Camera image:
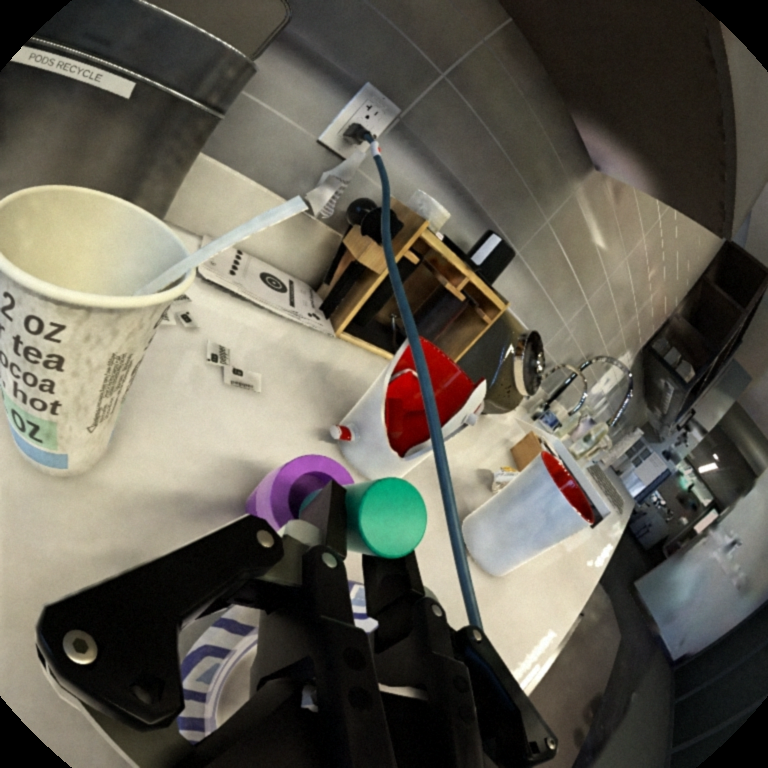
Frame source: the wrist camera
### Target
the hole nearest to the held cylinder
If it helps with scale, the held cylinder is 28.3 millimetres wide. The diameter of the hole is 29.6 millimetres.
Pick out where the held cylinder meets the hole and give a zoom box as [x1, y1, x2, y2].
[270, 440, 420, 590]
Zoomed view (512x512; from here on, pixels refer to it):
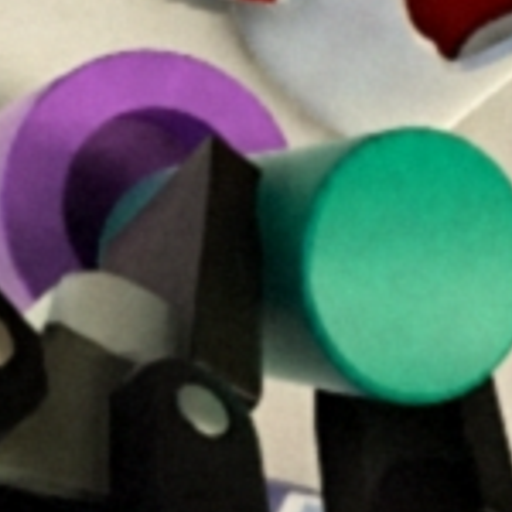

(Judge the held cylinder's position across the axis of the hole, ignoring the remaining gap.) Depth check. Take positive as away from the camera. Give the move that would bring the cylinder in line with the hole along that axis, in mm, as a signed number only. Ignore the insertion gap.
-3.3

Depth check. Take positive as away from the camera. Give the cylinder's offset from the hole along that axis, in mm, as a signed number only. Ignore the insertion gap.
+3.3

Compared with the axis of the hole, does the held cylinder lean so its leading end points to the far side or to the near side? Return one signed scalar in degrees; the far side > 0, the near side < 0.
0
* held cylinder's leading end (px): [190, 262]
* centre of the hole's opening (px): [161, 207]
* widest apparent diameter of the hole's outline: 204 px
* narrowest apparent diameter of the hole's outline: 190 px
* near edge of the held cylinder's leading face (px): [96, 270]
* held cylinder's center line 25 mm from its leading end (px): [267, 265]
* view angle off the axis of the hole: 21°
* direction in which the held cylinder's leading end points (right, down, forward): [-0.53, 0.33, 0.78]
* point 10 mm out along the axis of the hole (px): [187, 204]
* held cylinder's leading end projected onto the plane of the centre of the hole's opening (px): [188, 262]
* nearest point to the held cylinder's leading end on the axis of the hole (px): [163, 207]
